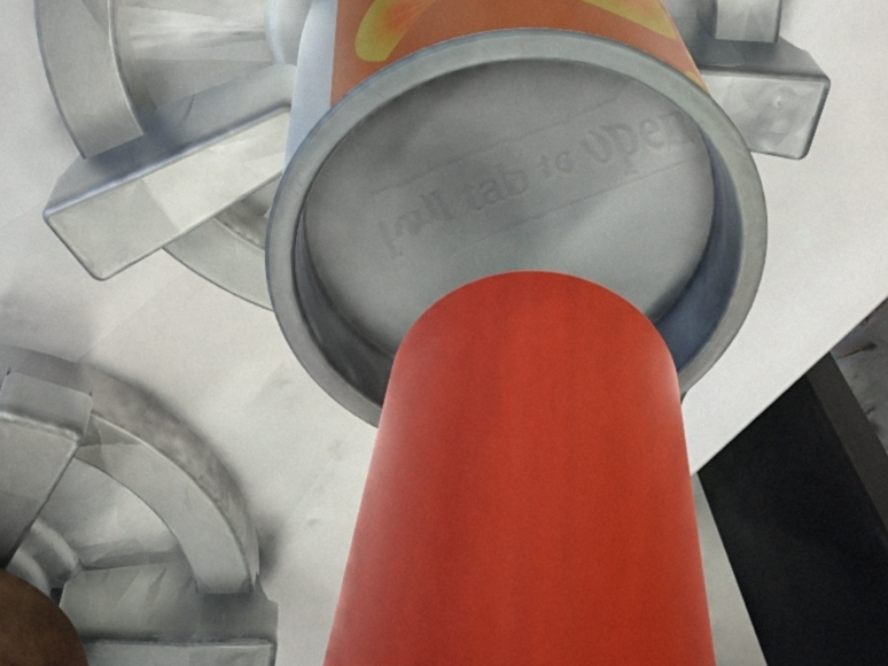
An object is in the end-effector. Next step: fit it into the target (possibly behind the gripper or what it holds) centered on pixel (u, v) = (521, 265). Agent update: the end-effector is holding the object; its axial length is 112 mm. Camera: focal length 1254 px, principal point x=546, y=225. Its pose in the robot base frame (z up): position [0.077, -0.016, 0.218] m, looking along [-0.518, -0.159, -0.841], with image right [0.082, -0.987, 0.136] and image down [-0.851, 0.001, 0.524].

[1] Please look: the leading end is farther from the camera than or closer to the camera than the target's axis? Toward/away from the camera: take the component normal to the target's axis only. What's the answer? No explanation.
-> farther
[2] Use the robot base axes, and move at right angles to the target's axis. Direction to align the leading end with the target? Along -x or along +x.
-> +x
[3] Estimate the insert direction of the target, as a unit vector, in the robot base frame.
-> [0.00, 0.00, -1.00]
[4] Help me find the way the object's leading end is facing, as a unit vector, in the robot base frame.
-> [-0.06, -0.16, -0.99]
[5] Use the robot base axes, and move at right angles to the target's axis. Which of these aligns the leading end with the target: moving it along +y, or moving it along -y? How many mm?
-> 0.5 mm -y
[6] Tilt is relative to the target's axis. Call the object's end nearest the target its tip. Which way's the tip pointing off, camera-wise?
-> Away from the camera.
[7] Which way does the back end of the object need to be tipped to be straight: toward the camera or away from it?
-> The back end needs to be tipped away from the camera.
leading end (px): x=534, y=388
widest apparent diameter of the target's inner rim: 448 px
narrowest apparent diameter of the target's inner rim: 372 px
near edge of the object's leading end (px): x=510, y=266
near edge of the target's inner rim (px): x=480, y=64
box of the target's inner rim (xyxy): [296, 60, 740, 435]
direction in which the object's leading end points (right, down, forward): [0.02, -0.47, 0.88]
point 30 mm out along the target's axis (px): x=554, y=414
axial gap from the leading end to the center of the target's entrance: 19.3 mm
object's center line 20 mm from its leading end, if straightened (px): x=558, y=507
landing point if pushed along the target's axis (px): x=515, y=296
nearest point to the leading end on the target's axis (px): x=541, y=355
